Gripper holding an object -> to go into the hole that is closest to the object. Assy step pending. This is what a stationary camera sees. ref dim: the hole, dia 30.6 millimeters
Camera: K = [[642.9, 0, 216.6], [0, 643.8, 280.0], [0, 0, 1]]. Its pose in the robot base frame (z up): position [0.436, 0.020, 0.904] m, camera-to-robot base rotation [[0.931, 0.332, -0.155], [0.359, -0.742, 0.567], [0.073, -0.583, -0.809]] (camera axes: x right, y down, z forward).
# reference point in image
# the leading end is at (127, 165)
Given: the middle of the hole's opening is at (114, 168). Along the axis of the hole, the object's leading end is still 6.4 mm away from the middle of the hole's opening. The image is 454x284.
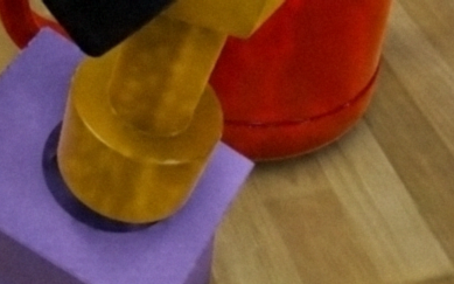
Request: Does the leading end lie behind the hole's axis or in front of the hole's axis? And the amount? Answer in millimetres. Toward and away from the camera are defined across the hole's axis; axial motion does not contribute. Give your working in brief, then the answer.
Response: Leading end at (127, 165), hole at (114, 168)
Gap along the axis ≈ 6.4 mm
Pushed straight in, it lands at (122, 179)
Its miss has a component of 7.9 px toward the viewer
Scale that way ≈ 4.03 px/mm
Offset = 7.9 / 4.03 = 2.0 mm
=> 2.0 mm in front

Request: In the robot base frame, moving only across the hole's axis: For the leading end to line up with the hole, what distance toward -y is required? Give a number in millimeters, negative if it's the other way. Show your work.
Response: Move to the right ≈ -2.4 mm, along [0.94, 0.19, -0.29]
Move away from the viewer ≈ 2.0 mm, along [-0.13, 0.97, 0.22]
y: -2.4 × 0.19 + 2.0 × 0.97 = 1.5 mm
=> -1.5

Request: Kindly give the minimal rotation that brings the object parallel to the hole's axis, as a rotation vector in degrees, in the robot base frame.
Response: [9, 3, -3]

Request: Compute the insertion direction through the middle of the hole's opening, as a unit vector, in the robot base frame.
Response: [-0.32, 0.17, -0.93]

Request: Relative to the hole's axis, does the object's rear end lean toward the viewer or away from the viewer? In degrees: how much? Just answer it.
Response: 9° away

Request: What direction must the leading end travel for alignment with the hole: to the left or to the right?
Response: Left

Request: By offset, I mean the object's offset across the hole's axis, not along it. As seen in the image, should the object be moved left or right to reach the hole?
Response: Left

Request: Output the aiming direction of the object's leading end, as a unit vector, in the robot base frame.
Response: [-0.28, 0.01, -0.96]
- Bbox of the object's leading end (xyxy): [56, 111, 193, 224]
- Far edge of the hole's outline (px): (135, 112)
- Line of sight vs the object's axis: 39°
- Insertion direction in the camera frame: [-0.31, 0.31, 0.90]
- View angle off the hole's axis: 30°
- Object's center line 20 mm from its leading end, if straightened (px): (147, 113)
